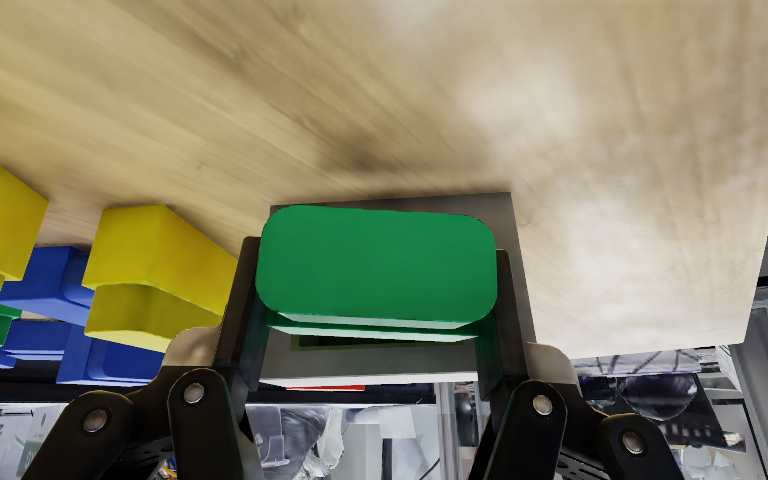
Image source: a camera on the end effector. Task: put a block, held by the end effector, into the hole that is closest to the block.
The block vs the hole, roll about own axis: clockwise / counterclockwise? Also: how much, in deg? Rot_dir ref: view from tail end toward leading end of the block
4° clockwise

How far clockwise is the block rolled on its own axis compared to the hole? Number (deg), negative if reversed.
4

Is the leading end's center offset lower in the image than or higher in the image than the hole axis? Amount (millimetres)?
0.1 mm lower

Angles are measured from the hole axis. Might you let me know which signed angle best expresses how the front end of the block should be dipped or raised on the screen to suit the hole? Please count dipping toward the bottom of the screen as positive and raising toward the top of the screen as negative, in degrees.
+7°

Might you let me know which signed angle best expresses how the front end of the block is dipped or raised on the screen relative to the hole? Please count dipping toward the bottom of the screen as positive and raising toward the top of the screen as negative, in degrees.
-7°
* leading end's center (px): (374, 296)
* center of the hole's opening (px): (375, 305)
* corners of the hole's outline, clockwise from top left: (302, 272), (448, 265), (455, 340), (298, 346)
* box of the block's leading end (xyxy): [287, 253, 454, 342]
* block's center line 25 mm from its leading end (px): (375, 285)
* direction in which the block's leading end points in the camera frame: [-0.04, 0.29, 0.96]

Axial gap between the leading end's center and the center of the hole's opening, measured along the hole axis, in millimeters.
Unclear from nearly end-on: roughly 8 to 26 mm. A look from the side would help.
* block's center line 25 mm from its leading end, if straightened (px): (367, 276)
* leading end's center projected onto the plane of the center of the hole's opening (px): (377, 305)
